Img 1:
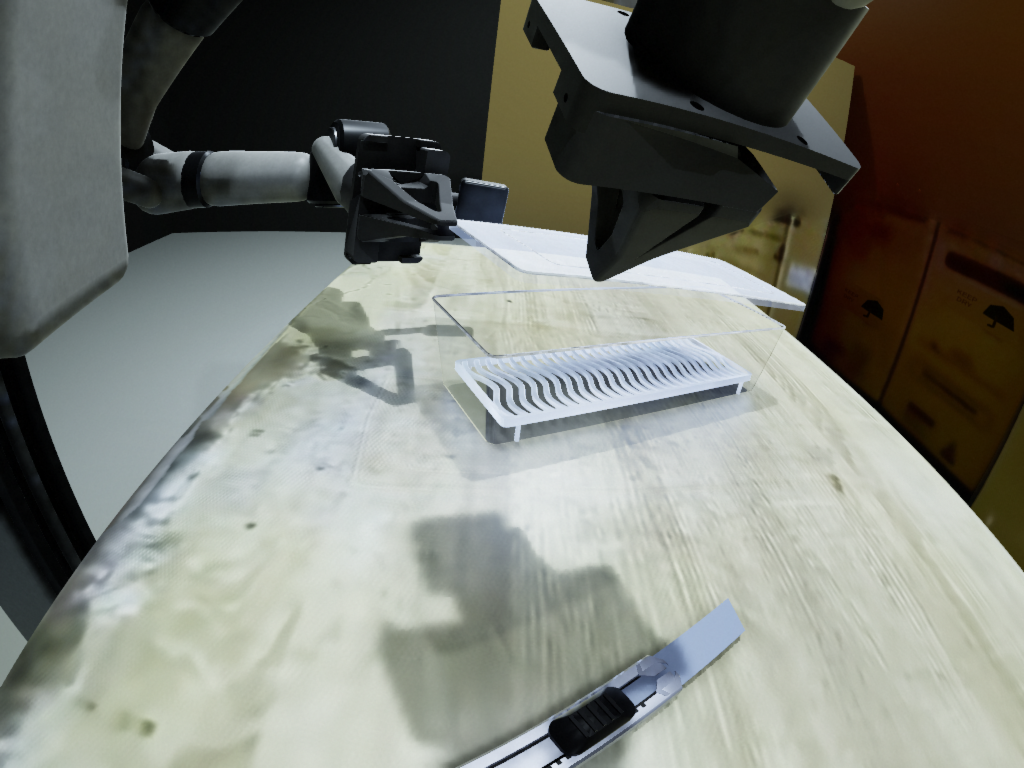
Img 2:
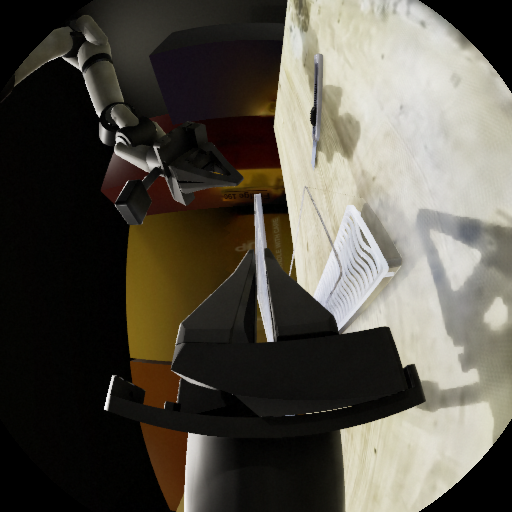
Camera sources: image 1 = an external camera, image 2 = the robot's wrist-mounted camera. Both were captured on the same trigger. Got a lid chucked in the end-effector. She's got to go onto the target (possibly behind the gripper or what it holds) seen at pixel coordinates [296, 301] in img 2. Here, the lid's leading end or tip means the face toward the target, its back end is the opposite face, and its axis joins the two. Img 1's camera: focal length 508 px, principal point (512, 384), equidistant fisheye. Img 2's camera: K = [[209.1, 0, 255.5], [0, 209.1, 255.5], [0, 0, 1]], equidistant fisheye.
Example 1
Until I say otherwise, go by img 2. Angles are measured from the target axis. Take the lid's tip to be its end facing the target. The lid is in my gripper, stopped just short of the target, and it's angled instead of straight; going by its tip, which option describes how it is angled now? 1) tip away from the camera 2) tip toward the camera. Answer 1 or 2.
2
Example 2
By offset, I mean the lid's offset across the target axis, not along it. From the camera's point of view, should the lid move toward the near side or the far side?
Toward the near side.
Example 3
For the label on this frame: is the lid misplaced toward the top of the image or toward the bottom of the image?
Bottom
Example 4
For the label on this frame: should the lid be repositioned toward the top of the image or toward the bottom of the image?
Top
